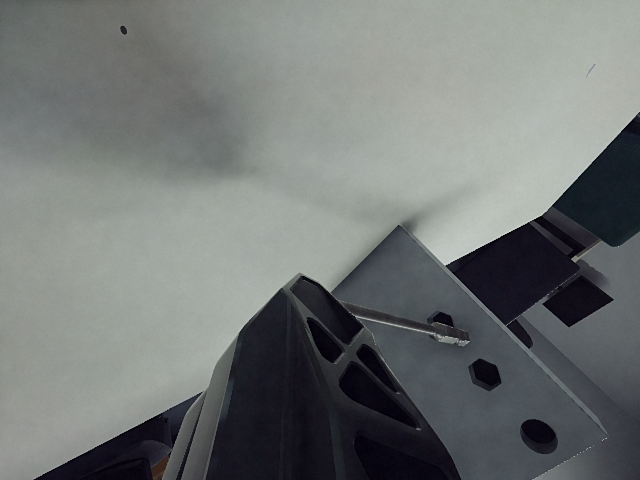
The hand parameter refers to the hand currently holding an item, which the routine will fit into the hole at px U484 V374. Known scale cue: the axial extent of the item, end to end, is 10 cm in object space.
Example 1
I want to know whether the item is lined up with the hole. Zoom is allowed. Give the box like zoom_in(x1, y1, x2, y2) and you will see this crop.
zoom_in(340, 230, 530, 420)
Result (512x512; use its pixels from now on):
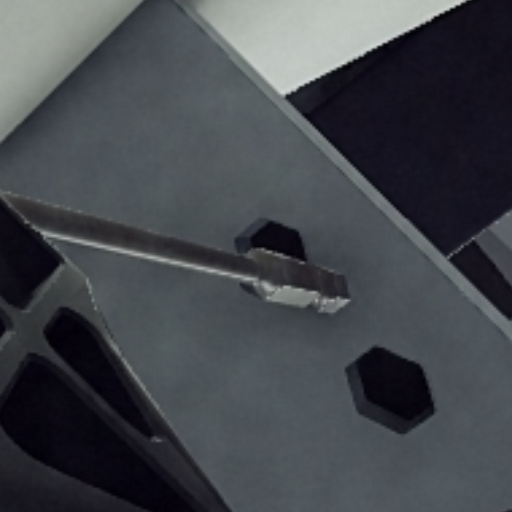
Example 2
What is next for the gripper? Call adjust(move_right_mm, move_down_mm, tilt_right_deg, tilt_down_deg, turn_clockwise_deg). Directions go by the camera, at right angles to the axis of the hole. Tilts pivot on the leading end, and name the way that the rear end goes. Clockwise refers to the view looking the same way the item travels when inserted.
adjust(5.4, 16.0, 10, 9, 0)
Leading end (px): (329, 290)
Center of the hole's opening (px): (388, 389)
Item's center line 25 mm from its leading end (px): (260, 273)
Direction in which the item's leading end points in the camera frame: [0.69, 0.31, 0.65]
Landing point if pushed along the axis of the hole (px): (341, 285)
